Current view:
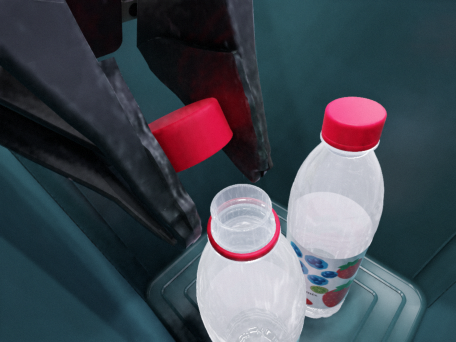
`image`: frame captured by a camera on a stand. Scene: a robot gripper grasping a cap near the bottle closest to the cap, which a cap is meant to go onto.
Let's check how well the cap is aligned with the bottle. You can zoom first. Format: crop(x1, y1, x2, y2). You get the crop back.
crop(110, 50, 350, 290)
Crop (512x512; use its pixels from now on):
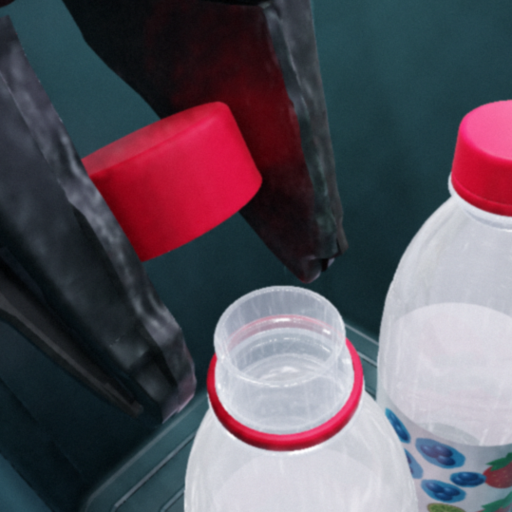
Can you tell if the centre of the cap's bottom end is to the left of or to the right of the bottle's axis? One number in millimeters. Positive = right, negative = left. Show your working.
Lower end at (172, 218), bottle at (278, 331)
Gap along the axis ≈ 26.6 mm
Pushed straight on, it lands at (199, 325)
Its miss has a component of 76.7 px left
Scale that way ≈ 5.27 px/mm
Offset = 76.7 / 5.27 = 14.6 mm
Final answer: -14.6
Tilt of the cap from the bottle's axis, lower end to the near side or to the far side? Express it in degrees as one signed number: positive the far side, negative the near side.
-21
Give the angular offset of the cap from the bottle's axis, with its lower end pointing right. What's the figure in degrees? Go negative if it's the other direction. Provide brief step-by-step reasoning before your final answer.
Lower end at (172, 218)
10 mm back along its center line: (143, 162)
If it were straight, that would be at (158, 166)
The difference has a component of 16.5 px left
At about 6.61 px/mm, that's 16.5 / 6.61 = 2.5 mm
Its tail end leans asin(2.5 / 10) = 14° that way, so its lower end points right
Final answer: 14
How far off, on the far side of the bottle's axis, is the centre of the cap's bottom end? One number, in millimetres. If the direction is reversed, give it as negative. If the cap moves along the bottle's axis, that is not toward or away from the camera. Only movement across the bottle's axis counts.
5.2
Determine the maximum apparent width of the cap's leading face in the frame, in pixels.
199 px
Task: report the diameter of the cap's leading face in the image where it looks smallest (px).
51 px
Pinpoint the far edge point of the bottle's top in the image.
(267, 285)
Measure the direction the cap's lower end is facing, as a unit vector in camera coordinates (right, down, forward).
[0.39, 0.84, 0.37]
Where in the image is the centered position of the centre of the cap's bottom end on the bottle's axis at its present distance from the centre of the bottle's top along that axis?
(266, 221)
